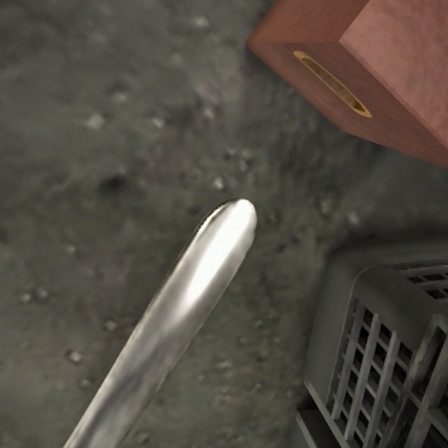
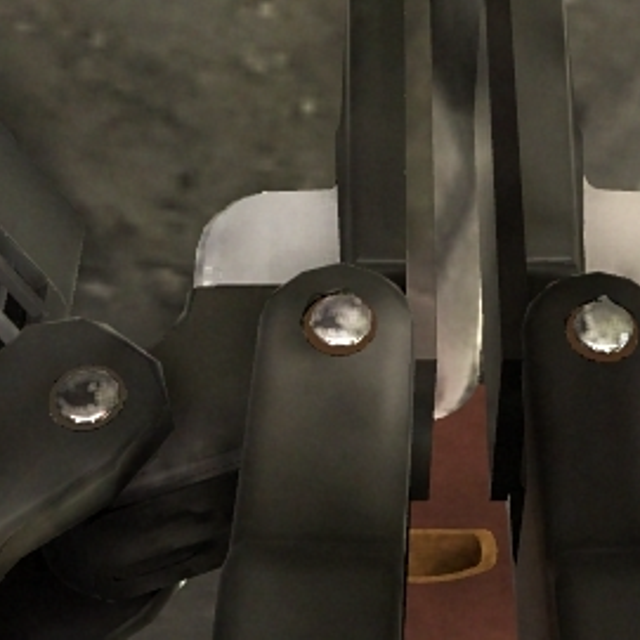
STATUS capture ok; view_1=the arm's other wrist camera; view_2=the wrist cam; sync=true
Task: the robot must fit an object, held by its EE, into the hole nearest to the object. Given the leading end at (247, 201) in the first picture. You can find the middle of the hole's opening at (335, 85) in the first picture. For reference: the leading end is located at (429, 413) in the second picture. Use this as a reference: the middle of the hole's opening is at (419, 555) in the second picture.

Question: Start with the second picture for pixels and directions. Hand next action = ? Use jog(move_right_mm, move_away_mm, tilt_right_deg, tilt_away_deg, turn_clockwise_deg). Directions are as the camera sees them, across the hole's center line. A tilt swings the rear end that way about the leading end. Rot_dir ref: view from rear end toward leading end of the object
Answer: jog(-0.2, 1.6, 0, 12, 0)
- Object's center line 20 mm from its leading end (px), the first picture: (194, 284)
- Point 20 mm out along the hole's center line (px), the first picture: (274, 162)
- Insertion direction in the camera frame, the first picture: [0.61, -0.79, -0.07]
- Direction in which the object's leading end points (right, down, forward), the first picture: [0.54, -0.83, 0.13]
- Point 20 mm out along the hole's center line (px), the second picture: (425, 455)
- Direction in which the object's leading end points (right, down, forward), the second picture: [-0.06, 0.67, 0.74]
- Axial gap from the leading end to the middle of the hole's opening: 29.7 mm
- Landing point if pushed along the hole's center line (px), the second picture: (420, 565)
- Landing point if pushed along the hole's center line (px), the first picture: (338, 85)
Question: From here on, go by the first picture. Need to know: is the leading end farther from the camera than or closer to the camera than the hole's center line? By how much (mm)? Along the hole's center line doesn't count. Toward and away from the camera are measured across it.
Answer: 1.6 mm closer
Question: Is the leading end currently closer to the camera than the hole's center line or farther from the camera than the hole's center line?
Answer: Closer
